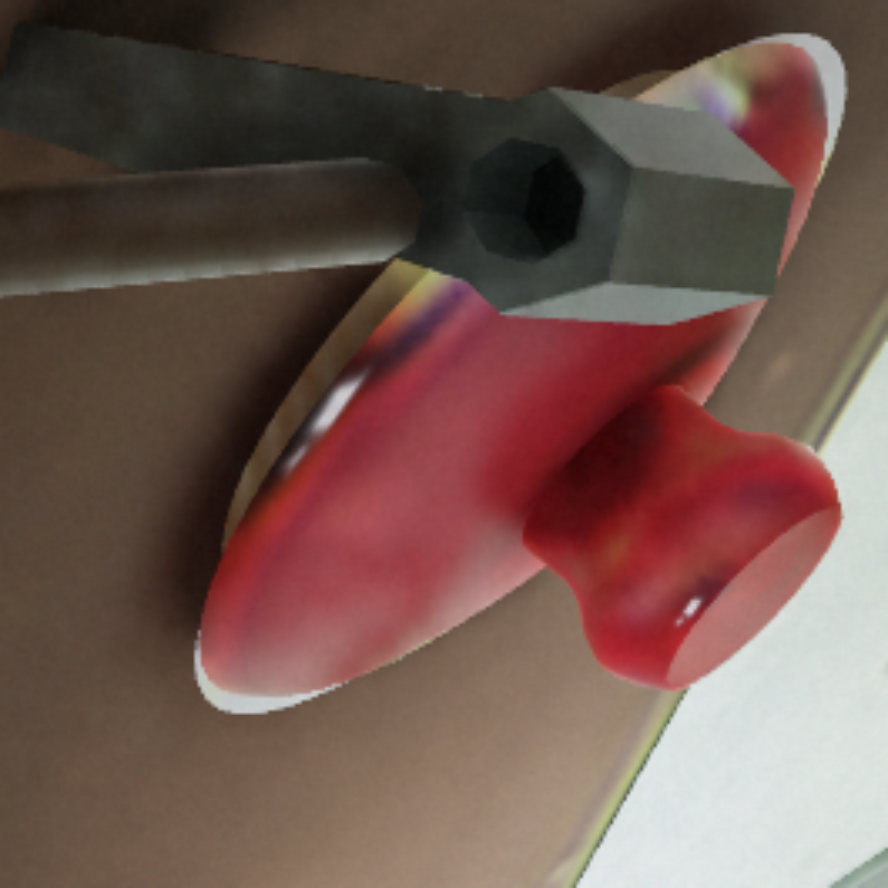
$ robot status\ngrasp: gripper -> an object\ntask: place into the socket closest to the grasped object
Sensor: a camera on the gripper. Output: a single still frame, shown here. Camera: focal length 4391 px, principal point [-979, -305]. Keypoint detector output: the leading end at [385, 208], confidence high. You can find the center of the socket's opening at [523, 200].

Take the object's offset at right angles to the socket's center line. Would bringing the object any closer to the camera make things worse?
No

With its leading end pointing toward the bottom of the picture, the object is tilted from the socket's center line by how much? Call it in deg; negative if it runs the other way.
-4

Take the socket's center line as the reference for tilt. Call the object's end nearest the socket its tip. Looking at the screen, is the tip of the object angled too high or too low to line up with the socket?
Too high

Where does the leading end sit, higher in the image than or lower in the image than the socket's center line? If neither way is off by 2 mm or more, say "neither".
neither

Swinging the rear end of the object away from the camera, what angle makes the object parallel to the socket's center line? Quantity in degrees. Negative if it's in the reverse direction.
1

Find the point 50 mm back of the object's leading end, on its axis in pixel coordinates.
[30, 241]

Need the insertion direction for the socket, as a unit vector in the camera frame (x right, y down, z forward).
[0.64, 0.13, 0.76]

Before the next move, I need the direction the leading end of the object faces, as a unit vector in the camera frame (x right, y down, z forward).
[0.63, 0.05, 0.78]

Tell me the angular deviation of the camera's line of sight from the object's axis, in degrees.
22°

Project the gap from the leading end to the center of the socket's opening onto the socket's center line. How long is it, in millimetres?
1 mm

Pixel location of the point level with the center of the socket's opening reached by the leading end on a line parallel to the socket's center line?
[393, 209]
